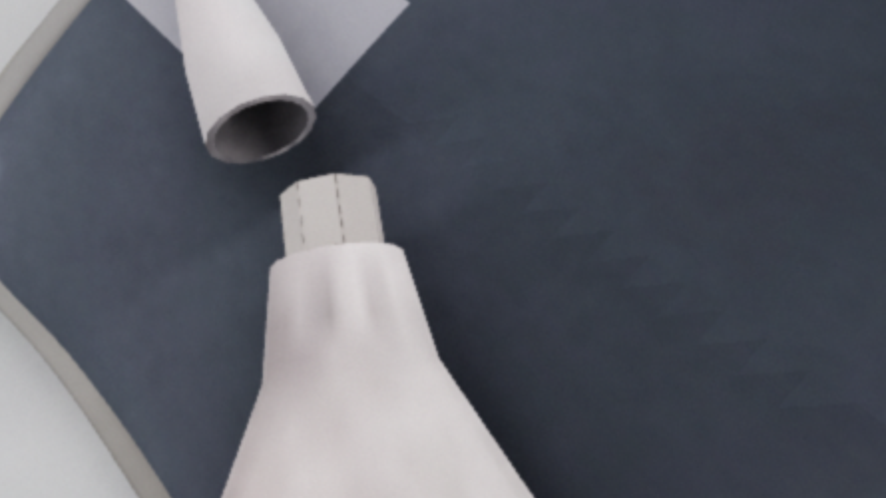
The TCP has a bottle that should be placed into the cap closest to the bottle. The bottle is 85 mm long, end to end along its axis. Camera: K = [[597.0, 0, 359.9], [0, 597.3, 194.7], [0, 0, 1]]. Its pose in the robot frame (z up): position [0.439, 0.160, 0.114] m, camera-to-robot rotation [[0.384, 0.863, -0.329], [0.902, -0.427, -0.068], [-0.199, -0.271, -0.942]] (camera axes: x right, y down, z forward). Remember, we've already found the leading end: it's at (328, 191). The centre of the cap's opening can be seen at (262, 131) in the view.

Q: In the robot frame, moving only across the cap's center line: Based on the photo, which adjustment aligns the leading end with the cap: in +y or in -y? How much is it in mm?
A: 5.6 mm -y
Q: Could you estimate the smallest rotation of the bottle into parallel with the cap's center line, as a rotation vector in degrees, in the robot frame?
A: [-1, -2, 15]
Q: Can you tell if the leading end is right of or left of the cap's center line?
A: right
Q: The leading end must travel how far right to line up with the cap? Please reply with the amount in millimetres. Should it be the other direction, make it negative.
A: -5.1
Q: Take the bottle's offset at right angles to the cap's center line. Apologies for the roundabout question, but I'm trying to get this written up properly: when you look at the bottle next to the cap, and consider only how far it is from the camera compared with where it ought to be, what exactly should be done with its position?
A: Move it farther from the camera
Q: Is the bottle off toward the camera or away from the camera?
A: toward the camera
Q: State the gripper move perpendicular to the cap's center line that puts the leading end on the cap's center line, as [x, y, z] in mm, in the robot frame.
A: [0.2, -5.6, -3.0]
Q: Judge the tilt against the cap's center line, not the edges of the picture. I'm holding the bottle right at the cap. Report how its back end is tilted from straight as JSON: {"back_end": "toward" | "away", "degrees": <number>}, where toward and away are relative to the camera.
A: {"back_end": "away", "degrees": 4}
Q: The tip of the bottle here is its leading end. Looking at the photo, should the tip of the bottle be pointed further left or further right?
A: It should be pointed further left.
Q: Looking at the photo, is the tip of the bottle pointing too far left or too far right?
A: It's pointing too far right.
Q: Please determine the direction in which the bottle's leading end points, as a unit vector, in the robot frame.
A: [-0.97, 0.25, -0.03]
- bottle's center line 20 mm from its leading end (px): (349, 358)
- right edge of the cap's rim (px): (307, 113)
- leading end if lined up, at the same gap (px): (295, 218)
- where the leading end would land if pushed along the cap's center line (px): (291, 103)
